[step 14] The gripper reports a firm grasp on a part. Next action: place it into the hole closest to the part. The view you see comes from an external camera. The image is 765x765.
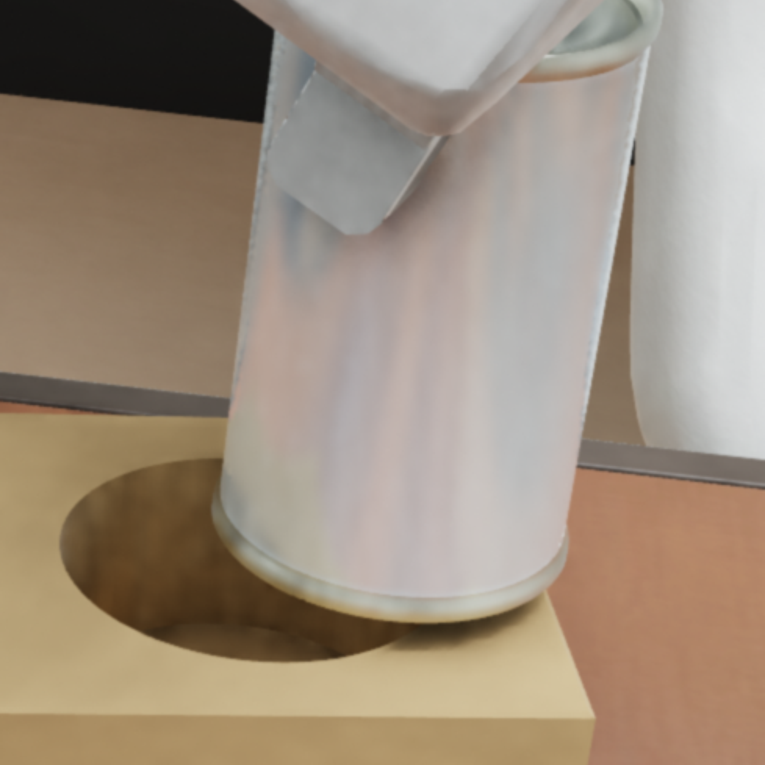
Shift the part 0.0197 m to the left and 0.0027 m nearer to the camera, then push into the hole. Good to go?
Yes. It's already straight, so go ahead.
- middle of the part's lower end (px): [388, 530]
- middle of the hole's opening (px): [253, 555]
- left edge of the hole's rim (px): [60, 530]
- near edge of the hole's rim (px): [236, 659]
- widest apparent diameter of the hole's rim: 387 px
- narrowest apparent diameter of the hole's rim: 200 px
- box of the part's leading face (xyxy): [211, 442, 565, 625]
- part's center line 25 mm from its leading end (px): [410, 383]
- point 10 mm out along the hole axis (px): [259, 498]
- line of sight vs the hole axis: 59°
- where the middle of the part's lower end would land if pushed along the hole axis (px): [384, 563]
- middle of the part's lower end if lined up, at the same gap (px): [257, 522]
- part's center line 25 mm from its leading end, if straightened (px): [409, 384]
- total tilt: 1°
